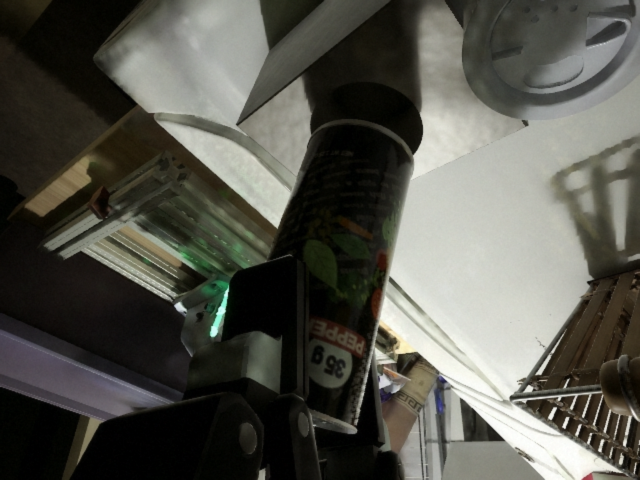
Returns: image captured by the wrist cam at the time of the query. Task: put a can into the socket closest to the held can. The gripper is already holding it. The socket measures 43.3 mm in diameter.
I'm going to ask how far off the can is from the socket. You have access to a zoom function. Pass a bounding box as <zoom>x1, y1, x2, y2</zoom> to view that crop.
<zoom>230, 50, 600, 420</zoom>
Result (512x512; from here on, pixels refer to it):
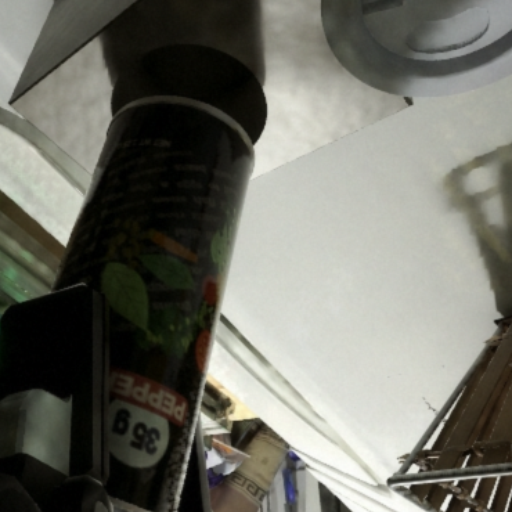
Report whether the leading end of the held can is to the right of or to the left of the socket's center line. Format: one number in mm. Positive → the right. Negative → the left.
-0.3
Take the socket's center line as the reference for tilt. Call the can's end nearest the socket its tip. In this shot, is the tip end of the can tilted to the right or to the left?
It's tilted to the right.
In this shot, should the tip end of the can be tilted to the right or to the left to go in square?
It should be tilted to the left.
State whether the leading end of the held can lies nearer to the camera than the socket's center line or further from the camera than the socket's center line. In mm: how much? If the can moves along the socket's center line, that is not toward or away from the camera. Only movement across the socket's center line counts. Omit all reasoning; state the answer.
2.5 mm further
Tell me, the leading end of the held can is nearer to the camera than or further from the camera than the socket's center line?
Further
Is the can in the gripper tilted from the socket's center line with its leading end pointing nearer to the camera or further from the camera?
Nearer
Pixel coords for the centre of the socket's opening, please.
(187, 114)
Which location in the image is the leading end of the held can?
(180, 149)
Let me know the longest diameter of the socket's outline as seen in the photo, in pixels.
157
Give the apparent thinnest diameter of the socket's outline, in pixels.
126
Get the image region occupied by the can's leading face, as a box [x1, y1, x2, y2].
[108, 94, 255, 195]
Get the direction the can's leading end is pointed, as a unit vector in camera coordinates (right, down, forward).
[0.27, -0.85, 0.45]
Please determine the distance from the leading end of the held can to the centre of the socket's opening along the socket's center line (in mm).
12.0
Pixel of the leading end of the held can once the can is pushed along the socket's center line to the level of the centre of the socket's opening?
(185, 120)
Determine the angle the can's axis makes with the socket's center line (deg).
10
